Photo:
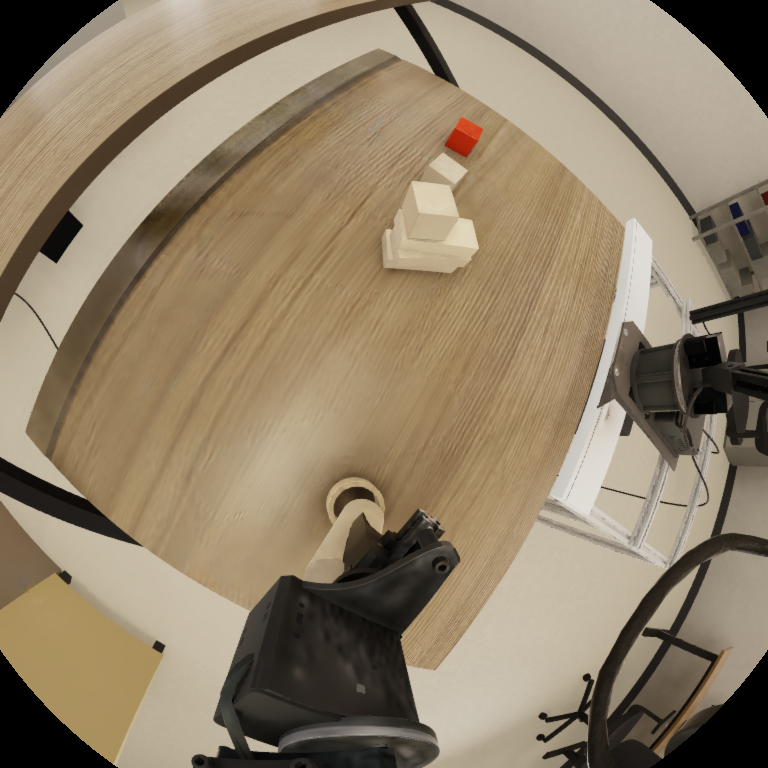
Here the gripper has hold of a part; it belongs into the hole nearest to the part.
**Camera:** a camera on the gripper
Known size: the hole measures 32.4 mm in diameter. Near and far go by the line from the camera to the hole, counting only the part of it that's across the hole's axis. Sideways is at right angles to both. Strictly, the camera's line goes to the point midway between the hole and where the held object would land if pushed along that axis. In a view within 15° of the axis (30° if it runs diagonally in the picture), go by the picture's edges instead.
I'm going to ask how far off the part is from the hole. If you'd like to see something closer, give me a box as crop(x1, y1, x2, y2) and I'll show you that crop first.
crop(290, 470, 450, 630)
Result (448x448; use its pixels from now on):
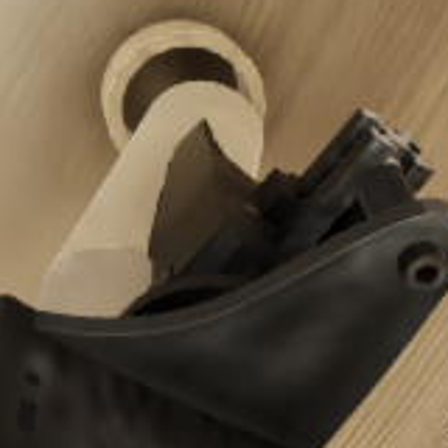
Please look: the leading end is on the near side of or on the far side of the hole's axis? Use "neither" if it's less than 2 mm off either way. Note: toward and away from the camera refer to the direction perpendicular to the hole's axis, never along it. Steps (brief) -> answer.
Leading end at (203, 136), hole at (187, 108)
Gap along the axis ≈ 11.6 mm
Pushed straight in, it lands at (194, 122)
Its miss has a component of 15.8 px to the far side
Scale that way ≈ 3.69 px/mm
Offset = 15.8 / 3.69 = 4.3 mm
=> Far side
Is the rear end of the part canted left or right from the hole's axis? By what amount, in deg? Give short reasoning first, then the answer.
Leading end at (203, 136)
50 mm back along its center line: (169, 221)
If it were straight, that would be at (251, 216)
The difference has a component of 72.9 px left
At about 5.24 px/mm, that's 72.9 / 5.24 = 13.9 mm
Its rear end leans asin(13.9 / 50) = 16° that way, so its leading end points right
=> Left, 16 degrees
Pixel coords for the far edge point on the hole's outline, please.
(217, 160)
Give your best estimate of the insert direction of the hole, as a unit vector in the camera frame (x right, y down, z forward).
[-0.24, 0.09, 0.97]
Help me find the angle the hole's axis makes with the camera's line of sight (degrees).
19 degrees
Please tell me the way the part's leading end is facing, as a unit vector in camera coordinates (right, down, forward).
[0.06, 0.08, 1.00]
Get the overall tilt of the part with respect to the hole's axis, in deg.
18 degrees
